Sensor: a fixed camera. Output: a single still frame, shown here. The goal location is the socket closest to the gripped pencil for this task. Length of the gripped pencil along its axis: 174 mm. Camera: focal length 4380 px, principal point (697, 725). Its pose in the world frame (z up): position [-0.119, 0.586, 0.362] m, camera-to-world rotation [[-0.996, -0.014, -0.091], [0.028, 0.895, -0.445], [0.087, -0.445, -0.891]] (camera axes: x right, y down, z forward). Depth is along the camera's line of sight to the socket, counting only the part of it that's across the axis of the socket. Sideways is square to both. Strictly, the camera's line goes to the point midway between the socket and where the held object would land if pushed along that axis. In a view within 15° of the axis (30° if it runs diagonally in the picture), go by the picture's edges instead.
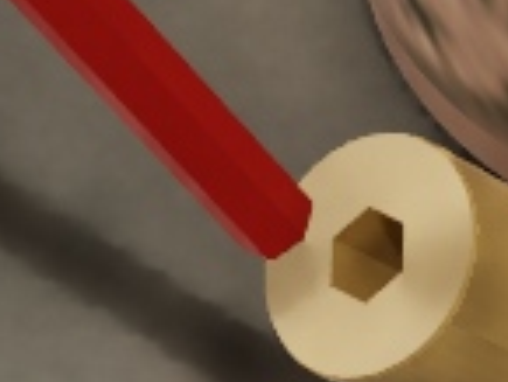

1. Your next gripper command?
Swing the gripped pencil's rear end 17.1° toward the bottom of the picture and 11.3° toward the viewer, pivoting on its leading end. Move the gripped pencil 1.4 mm toward the top of the picture and 1.2 mm toward the viewer. Then guide it straight in.
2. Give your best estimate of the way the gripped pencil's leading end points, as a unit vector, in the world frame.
[-0.56, 0.18, -0.81]
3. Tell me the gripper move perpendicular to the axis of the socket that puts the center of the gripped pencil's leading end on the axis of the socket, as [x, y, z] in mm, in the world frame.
[-1.4, -0.3, 1.1]
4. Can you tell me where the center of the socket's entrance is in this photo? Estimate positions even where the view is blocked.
(367, 254)
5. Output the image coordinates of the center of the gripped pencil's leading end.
(282, 230)
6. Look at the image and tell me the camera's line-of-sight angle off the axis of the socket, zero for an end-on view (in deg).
40.0
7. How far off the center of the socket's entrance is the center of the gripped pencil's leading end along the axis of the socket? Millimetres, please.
10.0 mm
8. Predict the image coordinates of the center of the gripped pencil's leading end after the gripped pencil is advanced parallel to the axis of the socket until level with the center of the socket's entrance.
(350, 264)
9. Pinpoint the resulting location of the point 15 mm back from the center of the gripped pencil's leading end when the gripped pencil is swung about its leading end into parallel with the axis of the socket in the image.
(173, 176)
